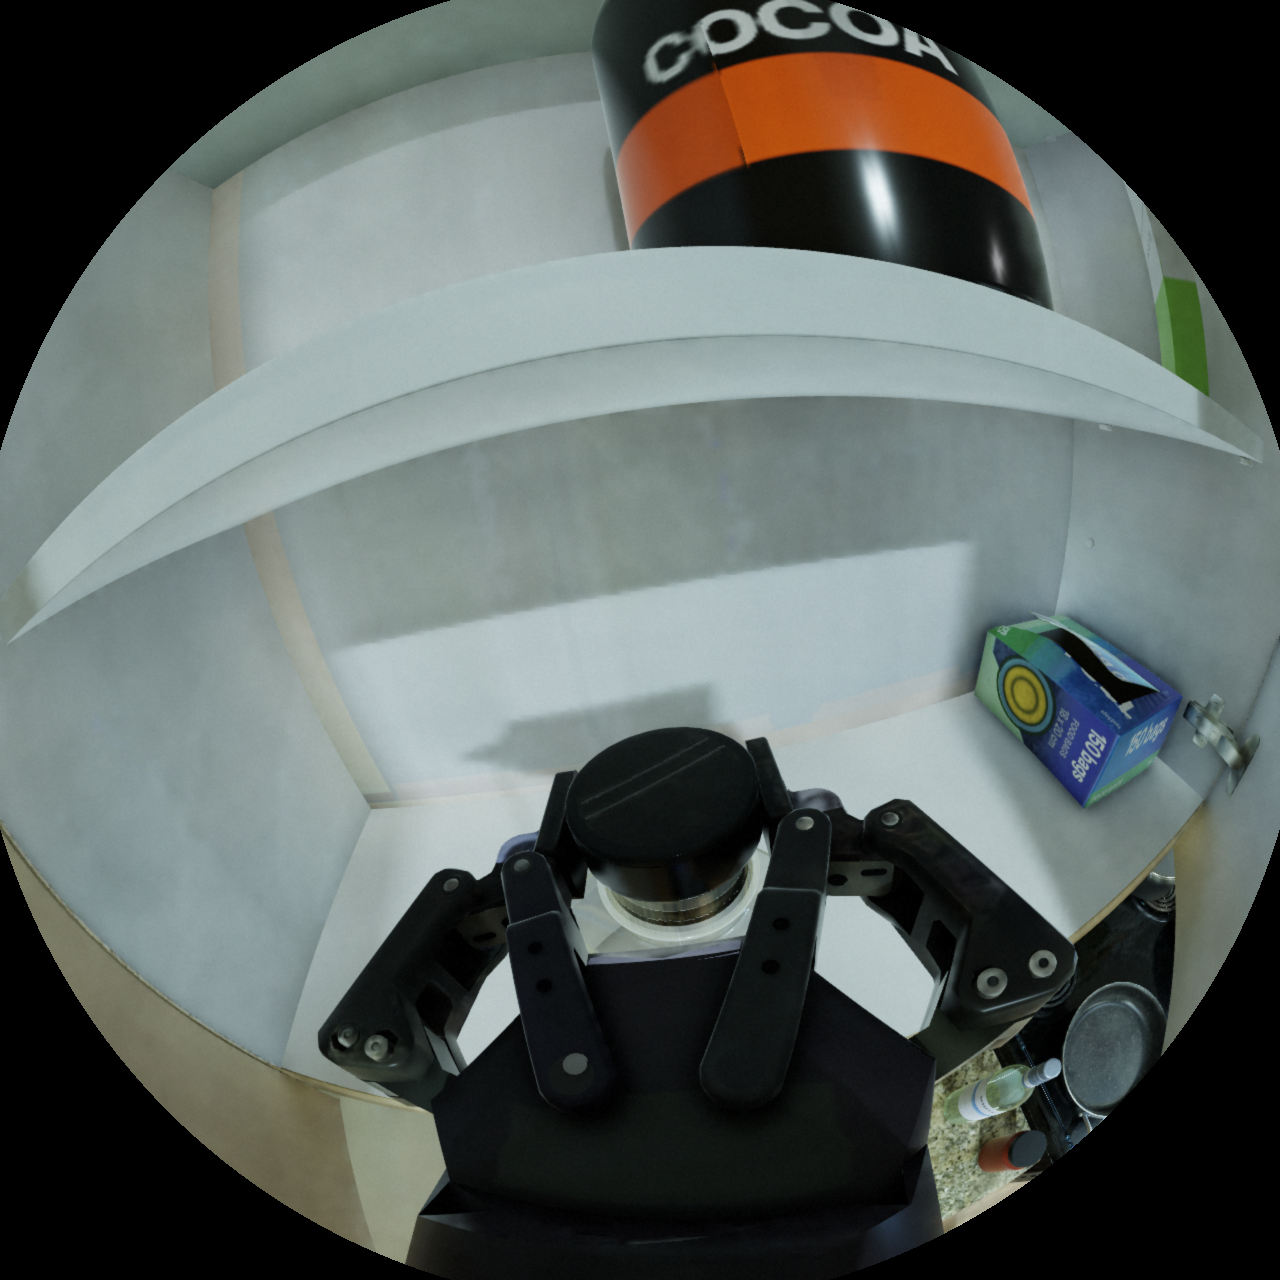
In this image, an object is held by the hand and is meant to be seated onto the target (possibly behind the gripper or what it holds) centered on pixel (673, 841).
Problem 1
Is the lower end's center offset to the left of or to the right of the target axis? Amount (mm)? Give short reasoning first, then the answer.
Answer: Lower end at [671, 828], target at [673, 841]
Gap along the axis ≈ 9.2 mm
Pushed straight on, it lands at [674, 846]
Its miss has a component of 0.1 px right
Scale that way ≈ 3.18 px/mm
Offset = 0.1 / 3.18 = 0.0 mm
Answer: 0.0 mm
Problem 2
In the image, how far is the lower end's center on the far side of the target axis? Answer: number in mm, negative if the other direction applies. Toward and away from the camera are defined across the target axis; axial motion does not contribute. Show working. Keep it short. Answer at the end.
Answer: Lower end at [671, 828], target at [673, 841]
Gap along the axis ≈ 9.2 mm
Pushed straight on, it lands at [674, 846]
Its miss has a component of 6.0 px to the near side
Scale that way ≈ 2.41 px/mm
Offset = 6.0 / 2.41 = 2.5 mm
Answer: -2.5
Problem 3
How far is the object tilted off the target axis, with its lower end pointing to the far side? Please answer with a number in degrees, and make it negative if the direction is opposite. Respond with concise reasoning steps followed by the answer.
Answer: If it were straight, the object would be seen about 40° from end-on
It's seen about 44° from end-on
Its back end leans 44 - 40 = 4° to the far side, so its lower end points to the near side
Answer: -4
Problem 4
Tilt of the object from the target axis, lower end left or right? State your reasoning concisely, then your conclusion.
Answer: Lower end at [671, 828]
10 mm back along its center line: [665, 806]
If it were straight, that would be at [667, 806]
The difference has a component of 2.5 px left
At about 3.5 px/mm, that's 2.5 / 3.5 = 0.7 mm
Its back end leans asin(0.7 / 10) = 4° that way, so its lower end points right
Answer: Right
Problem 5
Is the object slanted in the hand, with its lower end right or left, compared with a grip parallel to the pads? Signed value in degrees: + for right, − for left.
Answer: 0
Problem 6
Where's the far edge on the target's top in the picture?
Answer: [664, 788]
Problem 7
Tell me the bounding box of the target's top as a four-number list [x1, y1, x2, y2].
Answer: [597, 787, 750, 906]
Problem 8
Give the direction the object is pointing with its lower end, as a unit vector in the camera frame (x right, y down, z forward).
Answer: [0.22, 0.90, 0.38]
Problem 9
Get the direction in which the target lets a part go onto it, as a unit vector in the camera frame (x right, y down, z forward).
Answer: [0.15, 0.89, 0.43]
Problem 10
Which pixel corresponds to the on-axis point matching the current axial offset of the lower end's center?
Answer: [670, 822]
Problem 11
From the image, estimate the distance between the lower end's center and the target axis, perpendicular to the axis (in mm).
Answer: 2.5
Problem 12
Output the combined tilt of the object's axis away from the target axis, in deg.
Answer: 5
